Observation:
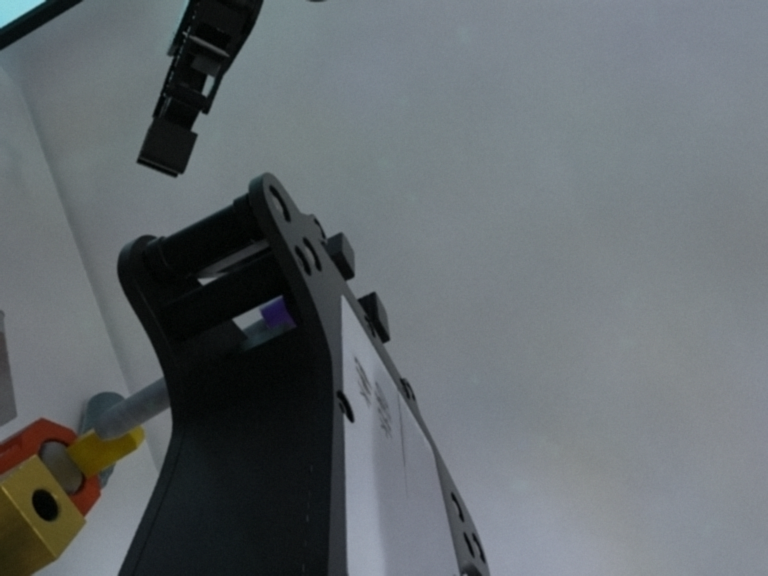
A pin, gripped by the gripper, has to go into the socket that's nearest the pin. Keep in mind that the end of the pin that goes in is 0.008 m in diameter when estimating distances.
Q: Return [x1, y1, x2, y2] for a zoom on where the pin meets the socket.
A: [0, 286, 290, 576]
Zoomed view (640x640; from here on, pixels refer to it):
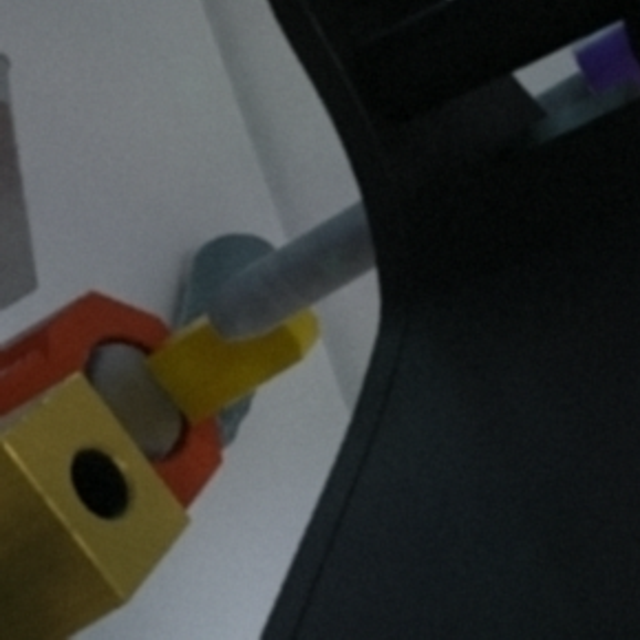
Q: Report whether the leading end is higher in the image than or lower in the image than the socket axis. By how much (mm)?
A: higher, 9.1 mm
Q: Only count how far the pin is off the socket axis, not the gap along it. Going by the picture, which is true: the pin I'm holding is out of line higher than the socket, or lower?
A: higher
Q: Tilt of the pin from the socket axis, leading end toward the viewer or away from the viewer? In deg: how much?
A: toward, 7 deg
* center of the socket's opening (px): (102, 482)
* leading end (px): (217, 323)
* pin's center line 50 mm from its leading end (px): (583, 104)
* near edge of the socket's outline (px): (81, 496)
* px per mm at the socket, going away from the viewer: 5.6
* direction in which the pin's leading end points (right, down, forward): [-0.85, 0.51, -0.13]
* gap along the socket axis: 21.6 mm
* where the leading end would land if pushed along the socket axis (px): (62, 417)
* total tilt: 7 deg
